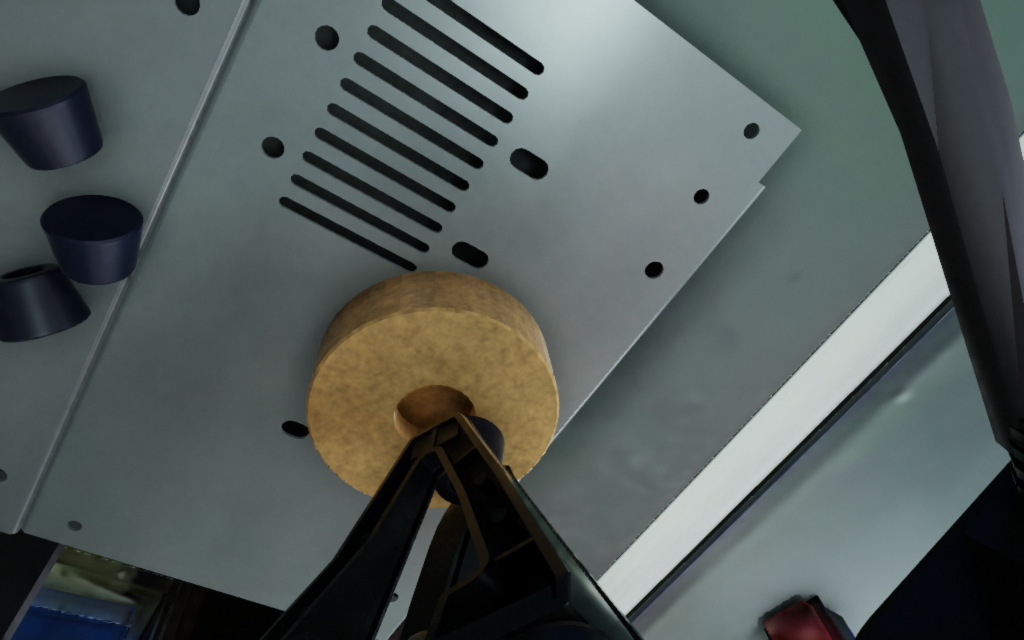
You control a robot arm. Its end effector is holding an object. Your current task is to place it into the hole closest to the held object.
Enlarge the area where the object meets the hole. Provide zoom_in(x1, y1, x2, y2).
zoom_in(360, 360, 570, 570)
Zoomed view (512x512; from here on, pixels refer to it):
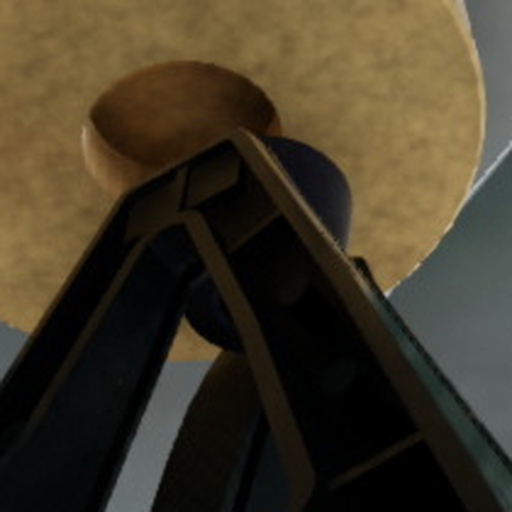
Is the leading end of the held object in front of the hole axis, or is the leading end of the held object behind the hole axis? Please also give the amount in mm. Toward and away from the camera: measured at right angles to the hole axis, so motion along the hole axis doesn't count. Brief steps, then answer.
Leading end at [257, 206], hole at [183, 142]
Gap along the axis ≈ 7.1 mm
Pushed straight in, it lands at [254, 160]
Its miss has a component of 20.6 px away from the viewer
Scale that way ≈ 7.99 px/mm
Offset = 20.6 / 7.99 = 2.6 mm
Answer: 2.6 mm behind
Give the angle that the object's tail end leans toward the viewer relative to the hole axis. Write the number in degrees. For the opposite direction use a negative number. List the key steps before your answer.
If it were straight, the object would be seen about 40° from end-on
It's seen about 41° from end-on
Its tail end leans 41 - 40 = 1° away from the viewer, so its leading end points toward the viewer
Answer: -1
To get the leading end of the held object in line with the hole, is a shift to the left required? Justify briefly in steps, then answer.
Leading end at [257, 206], hole at [183, 142]
Gap along the axis ≈ 7.1 mm
Pushed straight in, it lands at [254, 160]
Its miss has a component of 70.8 px to the right
Scale that way ≈ 10.16 px/mm
Offset = 70.8 / 10.16 = 7.0 mm
Answer: Yes
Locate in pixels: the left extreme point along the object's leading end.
[160, 210]
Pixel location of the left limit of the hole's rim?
[82, 146]
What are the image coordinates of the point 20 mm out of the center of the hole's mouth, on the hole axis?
[183, 284]
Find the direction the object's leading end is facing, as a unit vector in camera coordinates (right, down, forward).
[-0.08, -0.52, 0.85]
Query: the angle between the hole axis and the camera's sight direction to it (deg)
38
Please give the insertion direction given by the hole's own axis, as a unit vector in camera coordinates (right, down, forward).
[-0.10, -0.50, 0.86]
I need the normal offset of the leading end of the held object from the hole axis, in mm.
7.4
